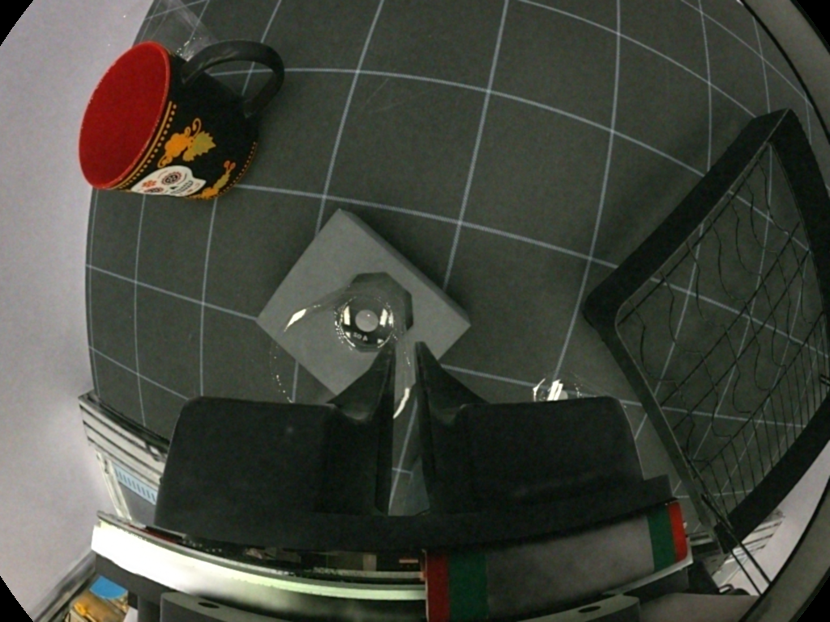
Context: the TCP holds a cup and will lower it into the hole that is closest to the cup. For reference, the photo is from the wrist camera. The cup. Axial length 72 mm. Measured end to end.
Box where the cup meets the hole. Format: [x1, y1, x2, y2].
[260, 230, 450, 420]
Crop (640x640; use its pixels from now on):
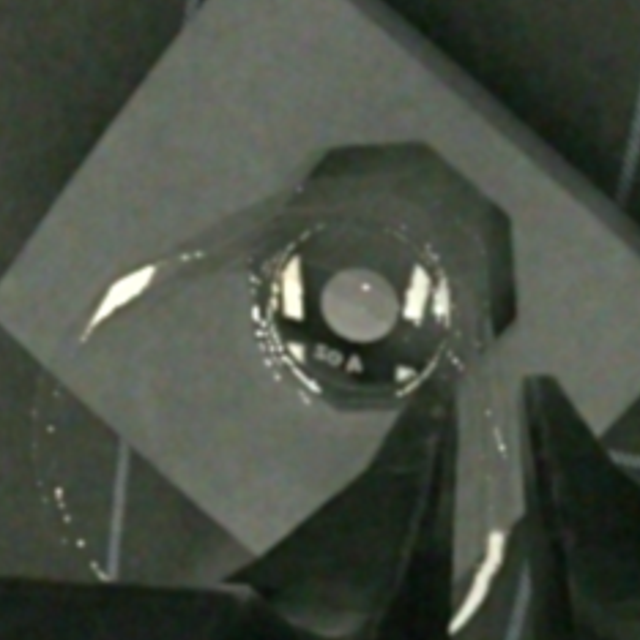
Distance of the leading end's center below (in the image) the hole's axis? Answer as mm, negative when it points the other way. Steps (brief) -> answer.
Leading end at (367, 292), hole at (378, 280)
Gap along the axis ≈ 5.9 mm
Pushed straight in, it lands at (374, 286)
Its miss has a component of 5.7 px down in the image
Scale that way ≈ 5.22 px/mm
Offset = 5.7 / 5.22 = 1.1 mm
Final answer: 1.1
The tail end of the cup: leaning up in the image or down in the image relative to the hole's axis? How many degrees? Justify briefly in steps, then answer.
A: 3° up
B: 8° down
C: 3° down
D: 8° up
Leading end at (367, 292)
50 mm back along its center line: (300, 414)
If it were straight, that would be at (292, 365)
The difference has a component of 49.2 px down in the image
At about 6.73 px/mm, that's 49.2 / 6.73 = 7.3 mm
Its tail end leans asin(7.3 / 50) = 8° that way, so its leading end points up in the image
Final answer: B
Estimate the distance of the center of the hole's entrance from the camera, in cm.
21.5 cm
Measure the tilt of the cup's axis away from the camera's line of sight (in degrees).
23°
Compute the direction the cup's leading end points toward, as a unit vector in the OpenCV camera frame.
[0.07, -0.33, 0.94]
